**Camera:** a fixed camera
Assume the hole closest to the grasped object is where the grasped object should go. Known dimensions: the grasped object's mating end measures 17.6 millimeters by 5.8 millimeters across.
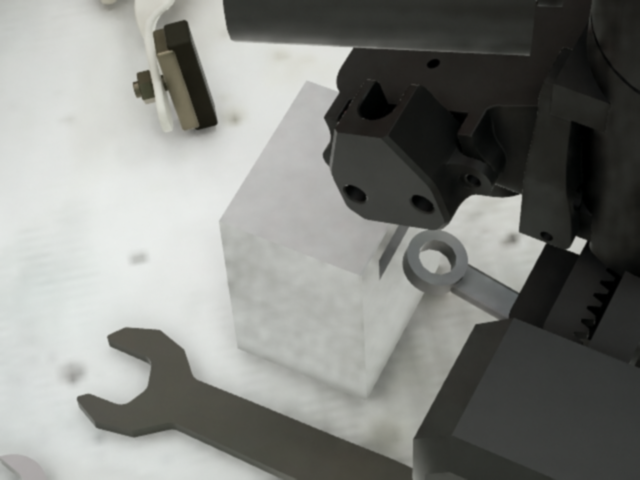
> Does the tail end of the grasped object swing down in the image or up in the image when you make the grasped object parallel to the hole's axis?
Up
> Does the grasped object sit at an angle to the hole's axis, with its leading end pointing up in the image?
Yes
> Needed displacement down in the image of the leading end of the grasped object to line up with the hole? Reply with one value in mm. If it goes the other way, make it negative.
-0.2
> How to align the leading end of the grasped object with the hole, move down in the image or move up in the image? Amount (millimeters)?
Up, 0.2 mm
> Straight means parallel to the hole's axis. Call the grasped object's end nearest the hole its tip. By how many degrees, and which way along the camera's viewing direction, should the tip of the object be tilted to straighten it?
11.9° away from the camera
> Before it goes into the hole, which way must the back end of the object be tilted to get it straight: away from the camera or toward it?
The back end must be tilted 11.9° toward the camera.
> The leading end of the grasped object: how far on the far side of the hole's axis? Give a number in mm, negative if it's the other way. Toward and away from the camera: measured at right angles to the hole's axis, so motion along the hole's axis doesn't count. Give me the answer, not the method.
-0.3
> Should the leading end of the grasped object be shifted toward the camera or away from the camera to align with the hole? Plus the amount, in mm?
Away, 0.3 mm
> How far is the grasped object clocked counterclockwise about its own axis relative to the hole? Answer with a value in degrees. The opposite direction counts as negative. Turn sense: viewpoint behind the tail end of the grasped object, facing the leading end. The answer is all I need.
-0.9
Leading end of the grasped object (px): (407, 246)
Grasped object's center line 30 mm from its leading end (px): (501, 298)
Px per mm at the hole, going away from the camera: 0.9
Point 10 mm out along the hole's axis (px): (428, 253)
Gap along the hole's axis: 3.9 mm
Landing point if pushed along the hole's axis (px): (395, 241)
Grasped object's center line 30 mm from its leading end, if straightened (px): (506, 283)
